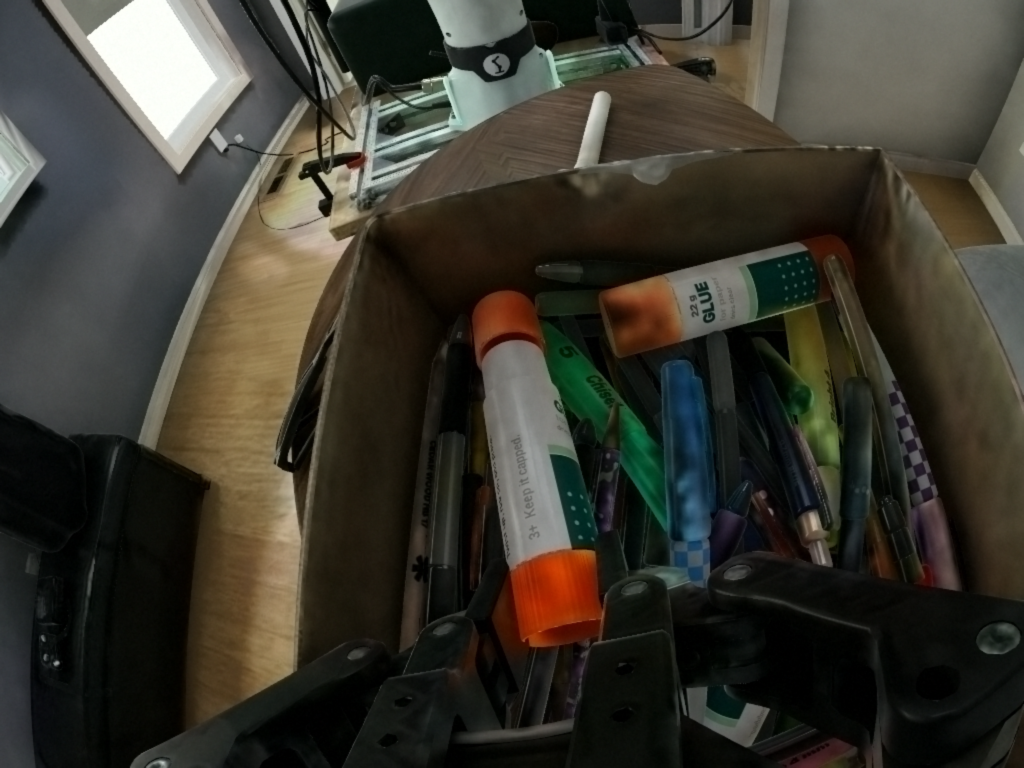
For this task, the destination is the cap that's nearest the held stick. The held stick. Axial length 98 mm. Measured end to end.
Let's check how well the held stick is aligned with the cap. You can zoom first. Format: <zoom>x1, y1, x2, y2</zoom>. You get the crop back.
<zoom>330, 280, 640, 590</zoom>
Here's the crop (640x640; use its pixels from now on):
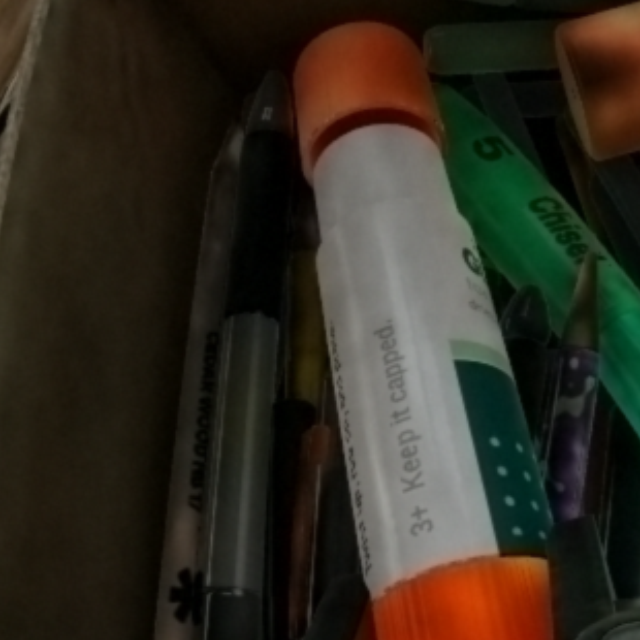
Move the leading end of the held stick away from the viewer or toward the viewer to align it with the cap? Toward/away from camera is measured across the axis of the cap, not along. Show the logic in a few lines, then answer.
Leading end at [378, 173], cap at [375, 158]
Gap along the axis ≈ 2.2 mm
Pushed straight in, it lands at [376, 164]
Its miss has a component of 6.2 px away from the viewer
Scale that way ≈ 3.98 px/mm
Offset = 6.2 / 3.98 = 1.6 mm
So: toward
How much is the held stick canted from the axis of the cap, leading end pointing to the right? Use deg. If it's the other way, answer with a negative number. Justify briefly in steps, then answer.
Leading end at [378, 173]
50 mm back along its center line: [429, 410]
If it were straight, that would be at [424, 411]
The difference has a component of 5.3 px to the right
At about 6.84 px/mm, that's 5.3 / 6.84 = 0.8 mm
Its back end leans asin(0.8 / 50) = 1° that way, so its leading end points to the left
So: -1
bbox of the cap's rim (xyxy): [308, 107, 441, 205]
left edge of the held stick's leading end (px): [313, 186]
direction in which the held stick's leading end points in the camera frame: [-0.15, -0.72, 0.68]
